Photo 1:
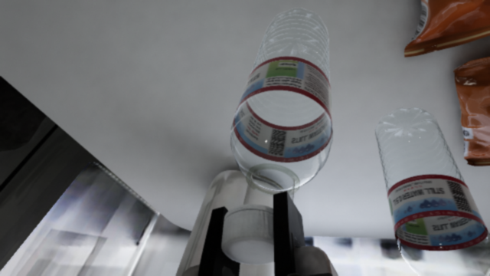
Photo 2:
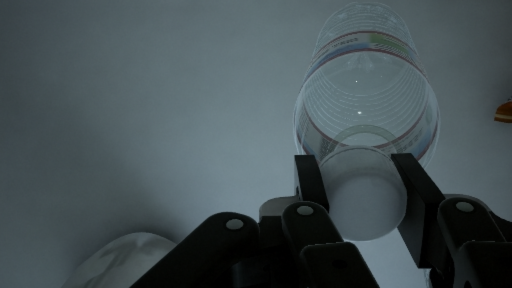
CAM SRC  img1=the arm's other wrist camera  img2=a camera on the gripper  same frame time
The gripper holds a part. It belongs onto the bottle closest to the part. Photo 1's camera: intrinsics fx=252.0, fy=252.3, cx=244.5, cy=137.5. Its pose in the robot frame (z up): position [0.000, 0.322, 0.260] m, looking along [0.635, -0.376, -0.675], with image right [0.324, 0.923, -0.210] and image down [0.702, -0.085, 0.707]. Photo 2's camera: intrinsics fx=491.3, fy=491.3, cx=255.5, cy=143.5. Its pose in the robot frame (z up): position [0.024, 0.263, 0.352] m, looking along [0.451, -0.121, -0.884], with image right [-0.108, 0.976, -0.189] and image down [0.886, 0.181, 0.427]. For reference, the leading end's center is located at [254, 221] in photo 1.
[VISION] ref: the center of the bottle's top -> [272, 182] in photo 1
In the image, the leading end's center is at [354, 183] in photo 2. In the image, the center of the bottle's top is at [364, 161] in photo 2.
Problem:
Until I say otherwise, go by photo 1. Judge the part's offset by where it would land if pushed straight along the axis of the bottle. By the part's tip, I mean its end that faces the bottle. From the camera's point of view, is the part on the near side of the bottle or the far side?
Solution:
The near side.
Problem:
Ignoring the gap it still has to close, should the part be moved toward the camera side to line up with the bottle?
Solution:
No
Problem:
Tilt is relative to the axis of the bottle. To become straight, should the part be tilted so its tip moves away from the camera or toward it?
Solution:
It should be tilted so its tip moves toward the camera.
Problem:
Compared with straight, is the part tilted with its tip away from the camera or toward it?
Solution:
It's tilted with its tip away from the camera.
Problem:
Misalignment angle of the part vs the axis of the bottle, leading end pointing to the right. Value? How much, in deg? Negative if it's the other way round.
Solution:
-8
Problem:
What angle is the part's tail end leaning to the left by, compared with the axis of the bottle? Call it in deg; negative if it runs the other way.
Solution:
-8
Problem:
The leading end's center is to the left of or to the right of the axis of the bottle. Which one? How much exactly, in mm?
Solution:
Left, 5.5 mm
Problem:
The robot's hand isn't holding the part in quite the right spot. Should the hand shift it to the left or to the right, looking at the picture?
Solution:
It should shift it to the right.
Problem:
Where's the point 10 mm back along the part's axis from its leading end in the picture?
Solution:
[253, 241]
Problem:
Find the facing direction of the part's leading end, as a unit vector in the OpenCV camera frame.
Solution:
[0.06, -0.66, 0.75]
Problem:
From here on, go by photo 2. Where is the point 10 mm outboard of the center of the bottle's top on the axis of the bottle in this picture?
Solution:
[365, 174]
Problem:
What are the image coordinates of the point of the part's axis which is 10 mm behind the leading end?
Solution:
[360, 198]
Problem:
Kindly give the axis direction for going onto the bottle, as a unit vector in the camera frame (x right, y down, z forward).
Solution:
[0.19, -0.43, 0.88]
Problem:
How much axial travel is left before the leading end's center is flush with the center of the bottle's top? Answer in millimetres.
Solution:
25.0 mm
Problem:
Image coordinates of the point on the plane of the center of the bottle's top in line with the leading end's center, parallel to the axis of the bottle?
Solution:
[355, 150]
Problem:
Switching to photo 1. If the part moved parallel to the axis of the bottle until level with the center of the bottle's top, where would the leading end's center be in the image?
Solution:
[262, 178]
